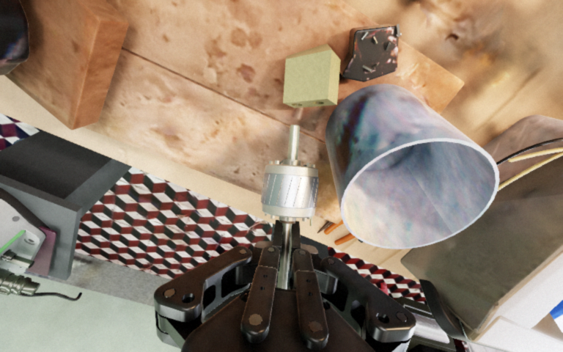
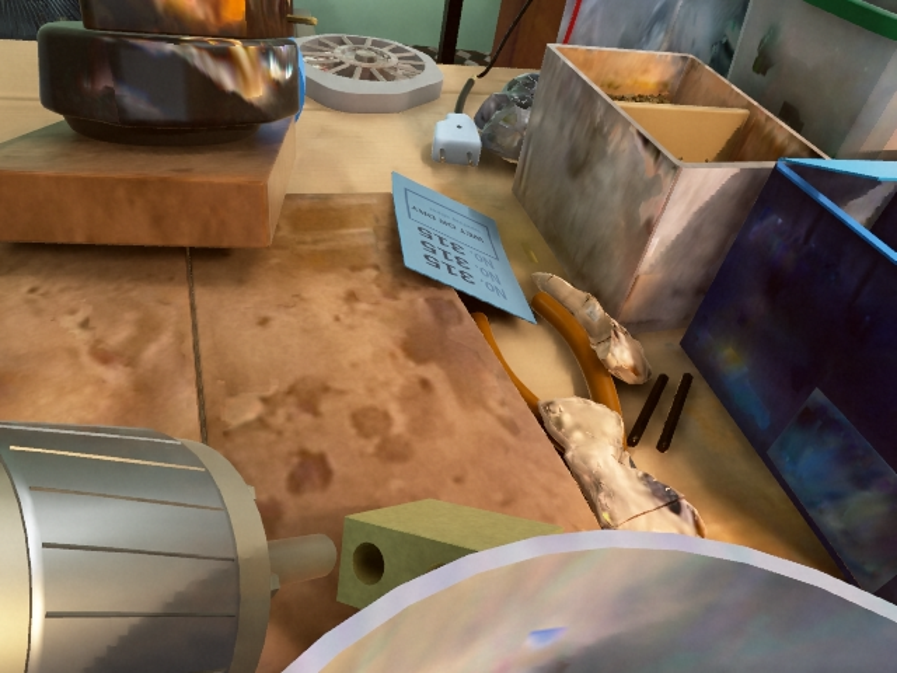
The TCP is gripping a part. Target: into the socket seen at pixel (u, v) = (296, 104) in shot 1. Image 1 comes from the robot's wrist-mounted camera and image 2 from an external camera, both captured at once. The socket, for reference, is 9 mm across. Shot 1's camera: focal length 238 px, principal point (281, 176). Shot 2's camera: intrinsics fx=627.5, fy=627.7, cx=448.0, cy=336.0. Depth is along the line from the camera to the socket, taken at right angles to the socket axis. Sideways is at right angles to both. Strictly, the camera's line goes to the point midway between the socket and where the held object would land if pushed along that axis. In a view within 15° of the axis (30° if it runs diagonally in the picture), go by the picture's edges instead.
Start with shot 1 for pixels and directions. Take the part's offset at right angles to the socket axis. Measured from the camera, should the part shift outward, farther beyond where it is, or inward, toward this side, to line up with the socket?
Outward
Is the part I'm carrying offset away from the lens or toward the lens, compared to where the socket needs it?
It's offset toward the lens.
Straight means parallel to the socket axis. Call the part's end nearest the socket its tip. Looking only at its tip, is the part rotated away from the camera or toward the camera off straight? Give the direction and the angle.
Away from the camera, 4°
